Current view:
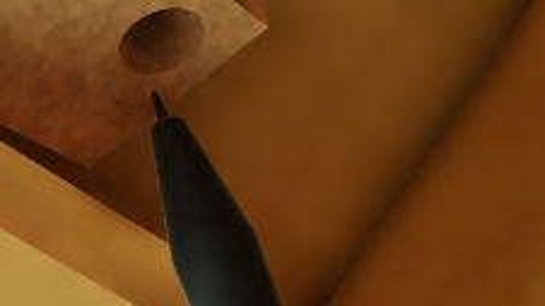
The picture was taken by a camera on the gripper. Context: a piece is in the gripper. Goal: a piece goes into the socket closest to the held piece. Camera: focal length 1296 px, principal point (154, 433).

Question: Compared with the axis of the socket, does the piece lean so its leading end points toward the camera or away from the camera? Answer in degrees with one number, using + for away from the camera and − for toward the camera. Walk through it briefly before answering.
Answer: If it were straight, the piece would be seen about 53° from end-on
It's seen about 54° from end-on
Its rear end leans 54 - 53 = 1° away from the camera, so its leading end points toward the camera
=> -1

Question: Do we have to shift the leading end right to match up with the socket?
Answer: yes

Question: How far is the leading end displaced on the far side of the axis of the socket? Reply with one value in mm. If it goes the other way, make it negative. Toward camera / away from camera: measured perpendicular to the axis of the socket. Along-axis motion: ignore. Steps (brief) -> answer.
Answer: Leading end at (153, 91), socket at (161, 41)
Gap along the axis ≈ 3.8 mm
Pushed straight in, it lands at (142, 64)
Its miss has a component of 13.5 px away from the camera
Scale that way ≈ 6.03 px/mm
Offset = 13.5 / 6.03 = 2.2 mm
=> 2.2
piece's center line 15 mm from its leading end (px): (198, 204)
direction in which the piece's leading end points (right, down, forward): [-0.31, -0.87, 0.38]
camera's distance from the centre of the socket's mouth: 14.3 cm
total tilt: 1 degree
